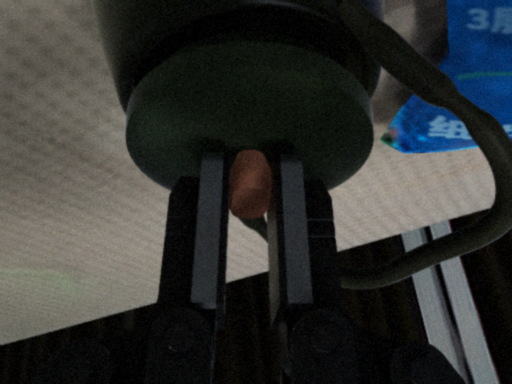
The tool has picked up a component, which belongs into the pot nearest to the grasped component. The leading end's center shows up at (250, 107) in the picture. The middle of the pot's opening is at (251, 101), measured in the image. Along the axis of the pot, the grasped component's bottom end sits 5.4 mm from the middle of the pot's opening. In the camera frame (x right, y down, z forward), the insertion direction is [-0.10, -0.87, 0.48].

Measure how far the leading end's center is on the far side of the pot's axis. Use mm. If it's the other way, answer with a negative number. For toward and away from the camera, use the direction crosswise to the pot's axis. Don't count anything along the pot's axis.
-4.1

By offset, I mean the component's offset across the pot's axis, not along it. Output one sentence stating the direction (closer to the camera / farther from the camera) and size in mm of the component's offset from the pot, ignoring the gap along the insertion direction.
The component is 4.1 mm closer to the camera.

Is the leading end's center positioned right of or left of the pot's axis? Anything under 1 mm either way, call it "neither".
neither

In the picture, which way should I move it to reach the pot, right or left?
right

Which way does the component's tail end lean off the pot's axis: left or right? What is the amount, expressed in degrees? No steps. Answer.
6° left

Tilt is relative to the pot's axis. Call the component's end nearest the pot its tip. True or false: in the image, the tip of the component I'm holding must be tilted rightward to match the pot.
False
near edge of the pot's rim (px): (240, 7)
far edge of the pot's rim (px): (259, 163)
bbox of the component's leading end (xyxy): [149, 31, 350, 160]
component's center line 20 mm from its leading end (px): (250, 167)
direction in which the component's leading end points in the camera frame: [-0.01, -0.88, 0.48]
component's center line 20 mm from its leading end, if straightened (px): (257, 167)
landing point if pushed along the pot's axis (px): (248, 92)
